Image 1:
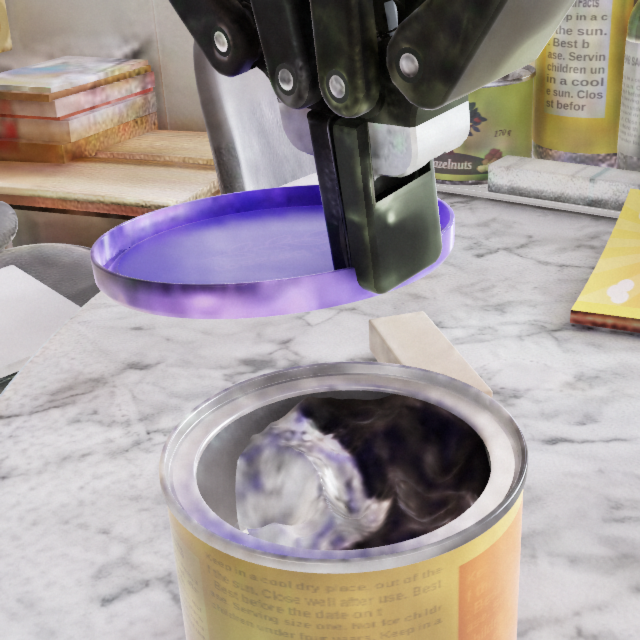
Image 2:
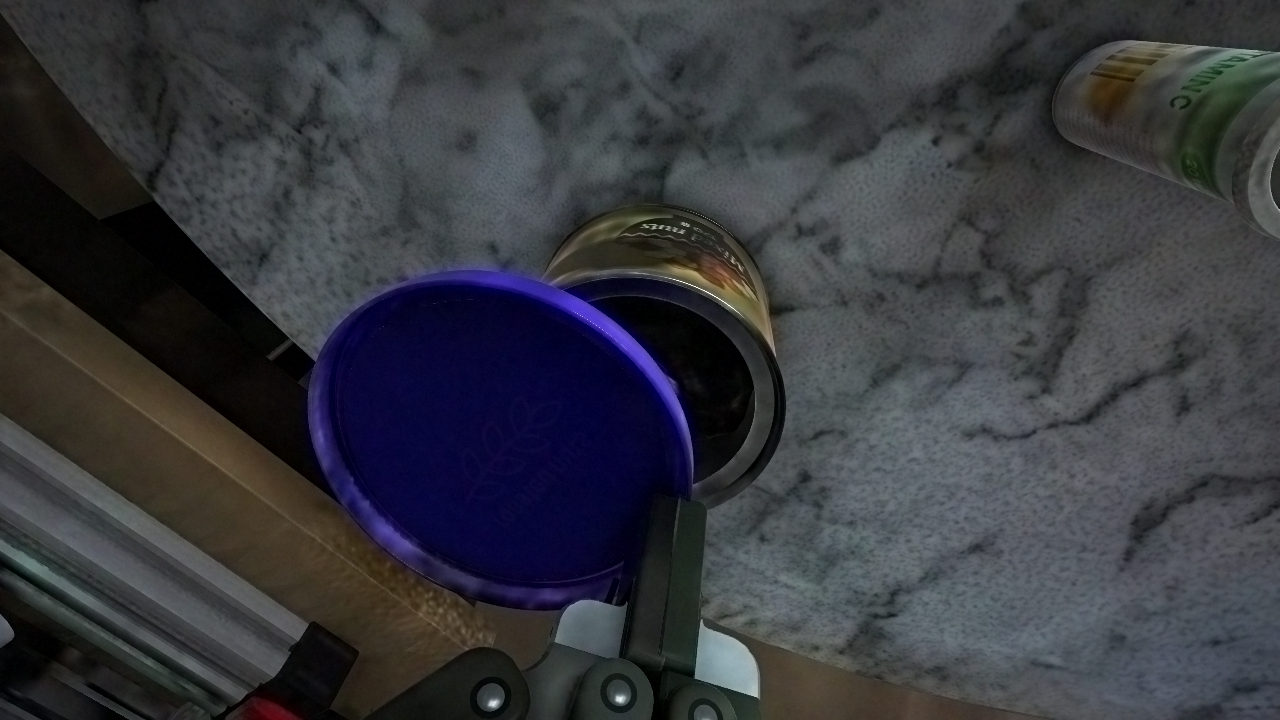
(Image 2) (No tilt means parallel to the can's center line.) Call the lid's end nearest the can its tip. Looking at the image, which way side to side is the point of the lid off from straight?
Right
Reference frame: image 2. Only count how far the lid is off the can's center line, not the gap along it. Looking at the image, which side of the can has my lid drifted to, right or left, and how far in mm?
Left, 27.7 mm
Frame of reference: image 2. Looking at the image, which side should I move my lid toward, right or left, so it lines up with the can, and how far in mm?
Right, 27.7 mm
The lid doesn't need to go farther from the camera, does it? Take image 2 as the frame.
Yes, it does.
